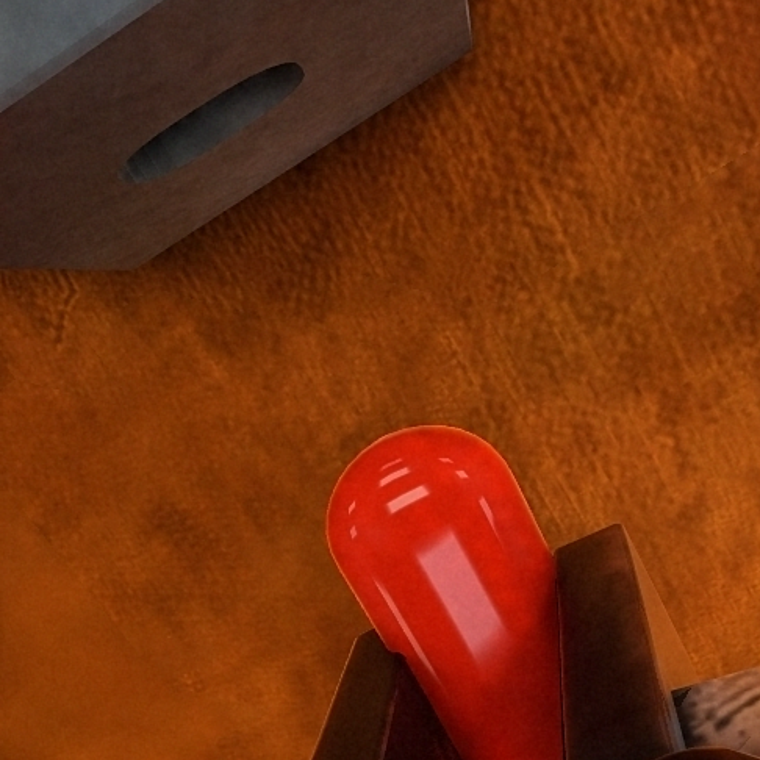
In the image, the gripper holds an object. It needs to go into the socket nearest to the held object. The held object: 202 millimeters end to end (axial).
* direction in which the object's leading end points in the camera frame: [-0.45, -0.87, -0.21]
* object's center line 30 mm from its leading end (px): (529, 710)
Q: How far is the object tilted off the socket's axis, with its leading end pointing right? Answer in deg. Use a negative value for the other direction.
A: +4
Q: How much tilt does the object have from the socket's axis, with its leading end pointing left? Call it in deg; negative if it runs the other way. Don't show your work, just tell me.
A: -4
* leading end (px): (382, 438)
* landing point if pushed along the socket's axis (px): (179, 119)
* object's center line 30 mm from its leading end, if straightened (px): (549, 700)
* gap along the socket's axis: 0.0312 m
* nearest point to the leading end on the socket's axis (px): (399, 422)
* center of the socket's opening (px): (212, 125)
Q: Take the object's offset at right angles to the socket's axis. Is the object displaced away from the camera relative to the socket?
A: No
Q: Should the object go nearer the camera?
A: No
